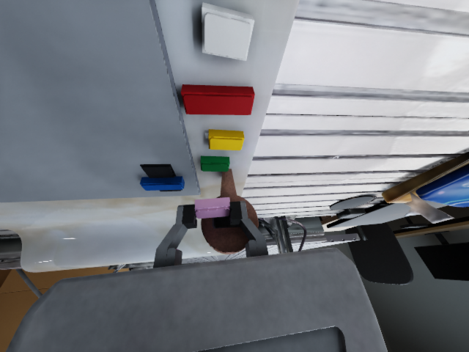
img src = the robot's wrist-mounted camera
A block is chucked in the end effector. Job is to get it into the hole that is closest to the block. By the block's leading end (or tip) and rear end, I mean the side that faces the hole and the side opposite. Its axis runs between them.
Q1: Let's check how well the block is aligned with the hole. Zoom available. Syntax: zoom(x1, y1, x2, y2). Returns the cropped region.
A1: zoom(170, 170, 270, 270)
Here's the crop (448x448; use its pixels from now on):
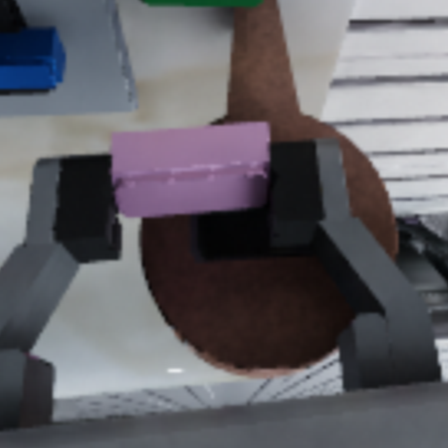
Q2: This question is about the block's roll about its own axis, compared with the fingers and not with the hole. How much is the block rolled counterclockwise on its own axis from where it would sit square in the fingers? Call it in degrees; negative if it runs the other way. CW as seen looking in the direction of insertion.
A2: 1
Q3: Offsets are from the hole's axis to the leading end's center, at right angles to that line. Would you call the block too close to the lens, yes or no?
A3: No
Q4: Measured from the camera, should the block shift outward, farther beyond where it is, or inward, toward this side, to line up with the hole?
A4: Inward
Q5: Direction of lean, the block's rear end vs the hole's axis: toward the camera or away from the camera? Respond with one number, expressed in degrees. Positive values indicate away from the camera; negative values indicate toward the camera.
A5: 12
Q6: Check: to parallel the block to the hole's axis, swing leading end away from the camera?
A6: Yes
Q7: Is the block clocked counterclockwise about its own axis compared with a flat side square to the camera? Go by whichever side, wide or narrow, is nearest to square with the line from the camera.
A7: No
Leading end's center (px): [195, 191]
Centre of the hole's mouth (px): [270, 226]
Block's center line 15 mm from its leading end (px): [191, 153]
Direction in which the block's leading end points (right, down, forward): [-0.05, 0.69, 0.72]
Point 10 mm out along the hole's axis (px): [273, 214]
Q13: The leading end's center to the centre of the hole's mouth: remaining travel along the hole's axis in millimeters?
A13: Unclear when looking along the axis: about 2 to 18 mm. A look from the side would help.
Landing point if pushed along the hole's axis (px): [197, 206]
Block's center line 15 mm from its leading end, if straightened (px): [193, 167]
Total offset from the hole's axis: 17.7 mm
